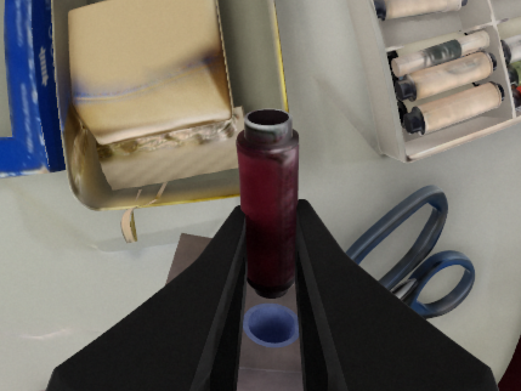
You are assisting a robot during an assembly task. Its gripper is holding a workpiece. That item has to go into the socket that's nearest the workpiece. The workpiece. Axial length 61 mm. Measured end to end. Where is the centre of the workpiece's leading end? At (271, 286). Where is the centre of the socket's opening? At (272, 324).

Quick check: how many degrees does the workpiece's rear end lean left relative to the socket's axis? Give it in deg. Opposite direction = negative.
9

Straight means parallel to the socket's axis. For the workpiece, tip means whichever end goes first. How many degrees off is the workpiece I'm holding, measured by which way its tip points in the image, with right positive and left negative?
9°

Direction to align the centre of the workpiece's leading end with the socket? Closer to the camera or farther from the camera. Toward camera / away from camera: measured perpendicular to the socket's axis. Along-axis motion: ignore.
Farther

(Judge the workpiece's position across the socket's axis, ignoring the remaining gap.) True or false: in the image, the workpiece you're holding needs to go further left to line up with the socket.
False

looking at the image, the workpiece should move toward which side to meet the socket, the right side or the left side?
the right side
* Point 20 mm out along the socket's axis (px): (280, 290)
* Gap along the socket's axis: 23.8 mm
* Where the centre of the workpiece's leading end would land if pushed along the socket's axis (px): (262, 327)
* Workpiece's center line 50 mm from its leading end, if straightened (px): (299, 156)
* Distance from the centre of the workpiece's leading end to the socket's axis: 4.1 mm
